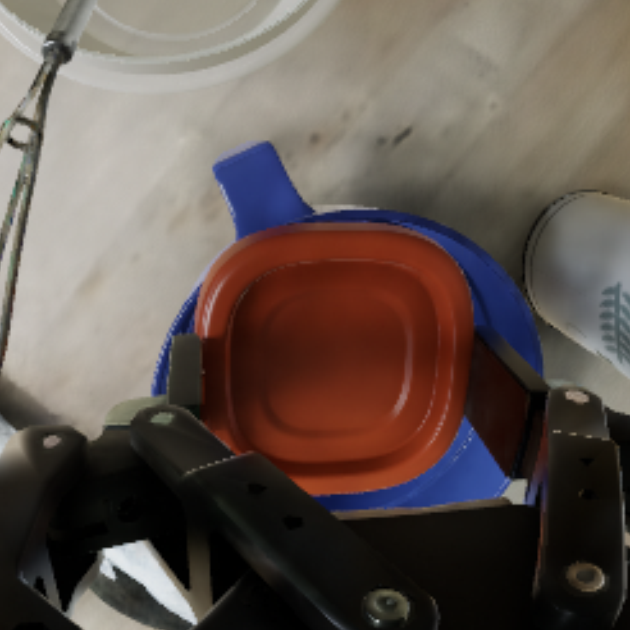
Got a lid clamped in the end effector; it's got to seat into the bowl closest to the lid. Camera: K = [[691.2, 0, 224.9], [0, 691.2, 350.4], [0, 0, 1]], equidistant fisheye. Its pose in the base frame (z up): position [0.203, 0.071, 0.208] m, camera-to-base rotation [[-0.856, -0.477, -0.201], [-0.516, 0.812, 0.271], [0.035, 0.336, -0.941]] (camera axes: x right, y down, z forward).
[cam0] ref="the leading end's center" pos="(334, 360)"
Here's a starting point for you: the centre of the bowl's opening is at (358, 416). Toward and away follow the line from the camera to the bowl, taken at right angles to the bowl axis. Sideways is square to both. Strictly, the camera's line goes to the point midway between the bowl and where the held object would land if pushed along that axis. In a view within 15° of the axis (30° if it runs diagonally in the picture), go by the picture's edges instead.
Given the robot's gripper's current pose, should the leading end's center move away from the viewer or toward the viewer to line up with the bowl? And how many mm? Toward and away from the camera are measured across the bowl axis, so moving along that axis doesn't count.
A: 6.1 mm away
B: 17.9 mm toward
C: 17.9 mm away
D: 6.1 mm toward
C
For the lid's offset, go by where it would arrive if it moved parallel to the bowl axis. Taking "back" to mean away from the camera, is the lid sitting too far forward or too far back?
too far forward
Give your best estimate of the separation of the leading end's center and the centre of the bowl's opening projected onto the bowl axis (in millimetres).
2.0 mm
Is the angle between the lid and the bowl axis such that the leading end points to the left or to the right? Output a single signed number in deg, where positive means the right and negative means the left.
-1
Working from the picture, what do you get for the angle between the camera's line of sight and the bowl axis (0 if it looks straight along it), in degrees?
28 deg
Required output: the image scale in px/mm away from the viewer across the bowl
3.4
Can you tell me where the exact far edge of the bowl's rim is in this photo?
(424, 552)
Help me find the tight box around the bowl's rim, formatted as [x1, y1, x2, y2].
[158, 220, 537, 573]
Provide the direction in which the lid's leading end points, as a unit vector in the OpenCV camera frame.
[-0.04, -0.33, 0.94]
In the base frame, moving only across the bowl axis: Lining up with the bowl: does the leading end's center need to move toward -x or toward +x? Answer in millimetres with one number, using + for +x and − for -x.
-14.9
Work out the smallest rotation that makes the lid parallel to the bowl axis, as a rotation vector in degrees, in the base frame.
[-1, 0, 0]
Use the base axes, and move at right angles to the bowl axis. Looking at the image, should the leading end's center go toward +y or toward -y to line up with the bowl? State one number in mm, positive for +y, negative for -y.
+9.9
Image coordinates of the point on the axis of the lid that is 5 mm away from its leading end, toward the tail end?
(338, 367)
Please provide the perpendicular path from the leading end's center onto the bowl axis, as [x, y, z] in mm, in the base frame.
[-14.9, 9.9, 0.0]
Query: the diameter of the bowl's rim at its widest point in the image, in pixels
387 px
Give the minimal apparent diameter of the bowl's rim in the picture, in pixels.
343 px
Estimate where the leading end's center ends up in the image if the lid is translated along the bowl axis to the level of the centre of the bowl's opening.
(332, 357)
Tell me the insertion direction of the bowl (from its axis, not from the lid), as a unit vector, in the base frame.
[0.00, 0.00, -1.00]
